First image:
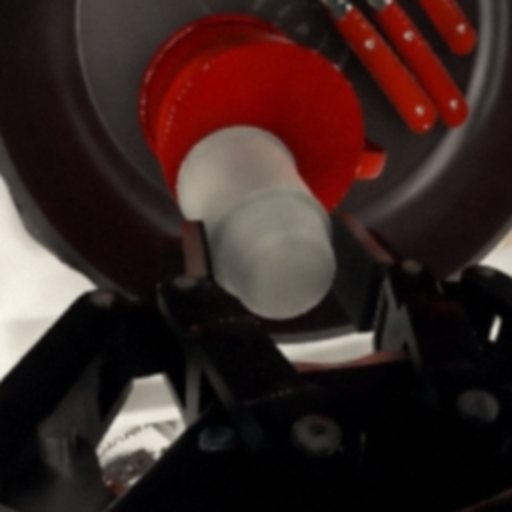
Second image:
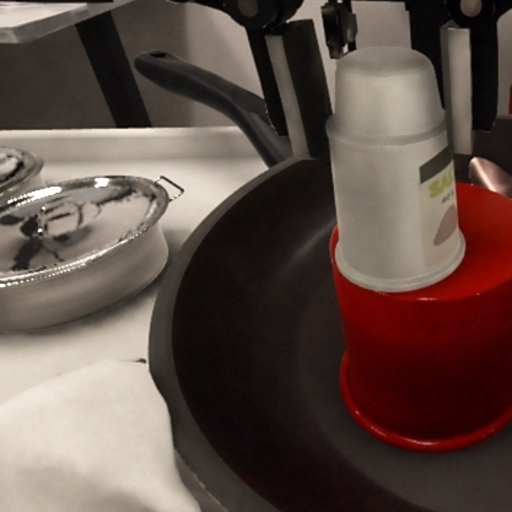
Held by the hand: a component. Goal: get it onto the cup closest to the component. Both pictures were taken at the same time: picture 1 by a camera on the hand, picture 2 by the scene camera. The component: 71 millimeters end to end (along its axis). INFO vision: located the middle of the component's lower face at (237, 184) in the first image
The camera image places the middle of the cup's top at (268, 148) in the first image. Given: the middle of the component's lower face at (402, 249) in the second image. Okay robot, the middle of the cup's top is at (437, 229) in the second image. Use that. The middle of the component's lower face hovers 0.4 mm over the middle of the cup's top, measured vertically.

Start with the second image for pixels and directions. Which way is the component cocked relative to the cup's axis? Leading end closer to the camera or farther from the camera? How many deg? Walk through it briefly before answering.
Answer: If it were straight, the component would be seen about 53° from end-on
It's seen about 53° from end-on
Its tail end leans 53 - 53 = 0°
Answer: 0°

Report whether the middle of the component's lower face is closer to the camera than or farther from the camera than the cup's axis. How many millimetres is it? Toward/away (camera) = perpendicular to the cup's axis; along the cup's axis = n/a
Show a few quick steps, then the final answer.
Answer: The second image: leading end at (402, 249), cup at (437, 229)
The first image: leading end at (237, 184), cup at (268, 148)
Let g be the gap along the axis, d the offset away from the second image's camera, and s the offset to the right in the second image
s ≈ -13.6 mm
In the second image it looks -6.8 mm out along the axis: 0.82 g + 0.57 d + 0.02 s = -6.8
In the first image it looks 2.8 mm out along the axis: 0.39 g - 0.78 d + 0.49 s = 2.8
Solving: g = 0.4 mm, d = -12.0 mm
Answer: 12.0 mm closer
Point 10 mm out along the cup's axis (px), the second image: (436, 208)
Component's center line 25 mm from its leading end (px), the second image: (396, 191)
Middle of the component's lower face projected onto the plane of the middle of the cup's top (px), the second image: (402, 250)
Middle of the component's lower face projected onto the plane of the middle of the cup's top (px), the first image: (237, 184)

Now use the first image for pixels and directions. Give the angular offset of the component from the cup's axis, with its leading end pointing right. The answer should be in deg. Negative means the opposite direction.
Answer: 0

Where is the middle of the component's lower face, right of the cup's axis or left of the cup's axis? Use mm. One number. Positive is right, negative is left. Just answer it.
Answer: -11.4

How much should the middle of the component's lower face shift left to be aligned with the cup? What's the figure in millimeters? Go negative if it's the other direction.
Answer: -11.4
